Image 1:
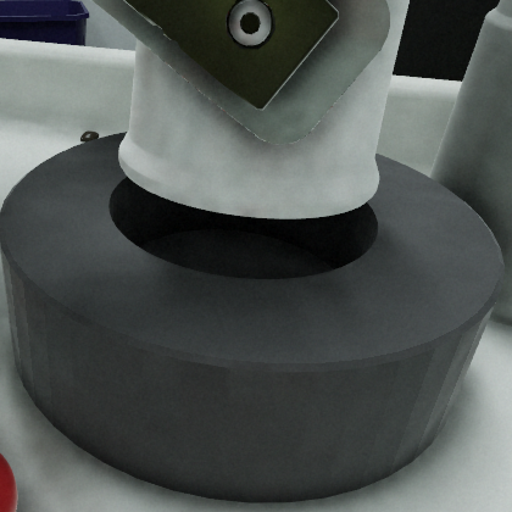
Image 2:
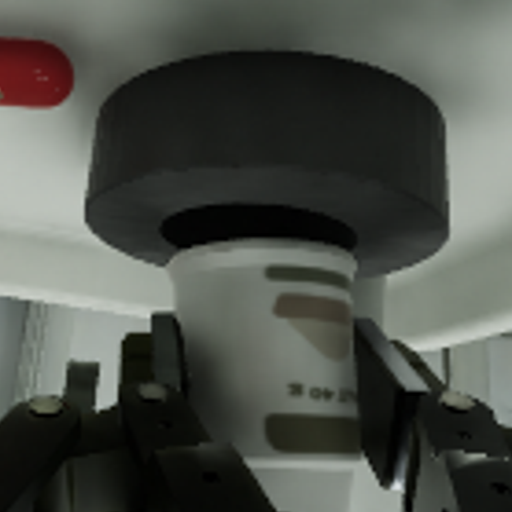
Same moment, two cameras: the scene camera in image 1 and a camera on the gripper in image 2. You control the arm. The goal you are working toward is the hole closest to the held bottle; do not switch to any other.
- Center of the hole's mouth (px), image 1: [240, 205]
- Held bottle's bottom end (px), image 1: [244, 170]
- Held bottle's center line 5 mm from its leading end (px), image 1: [248, 141]
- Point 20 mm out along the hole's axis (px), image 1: [253, 92]
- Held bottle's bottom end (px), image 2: [258, 263]
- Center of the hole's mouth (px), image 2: [255, 238]
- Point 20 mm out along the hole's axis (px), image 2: [250, 319]
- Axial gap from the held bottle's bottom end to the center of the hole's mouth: 6 mm
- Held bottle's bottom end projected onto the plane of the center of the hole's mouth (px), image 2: [260, 238]
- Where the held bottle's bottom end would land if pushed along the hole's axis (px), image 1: [240, 202]
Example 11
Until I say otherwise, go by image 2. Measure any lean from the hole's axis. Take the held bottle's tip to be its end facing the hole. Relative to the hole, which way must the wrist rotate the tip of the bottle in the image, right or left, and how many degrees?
Right, 5.3 degrees
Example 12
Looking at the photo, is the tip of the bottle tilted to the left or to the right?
To the left.
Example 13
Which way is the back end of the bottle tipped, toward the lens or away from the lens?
Away from the lens
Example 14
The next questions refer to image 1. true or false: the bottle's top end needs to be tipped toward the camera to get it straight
true
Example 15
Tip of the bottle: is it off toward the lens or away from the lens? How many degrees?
Toward the lens, 5.6°
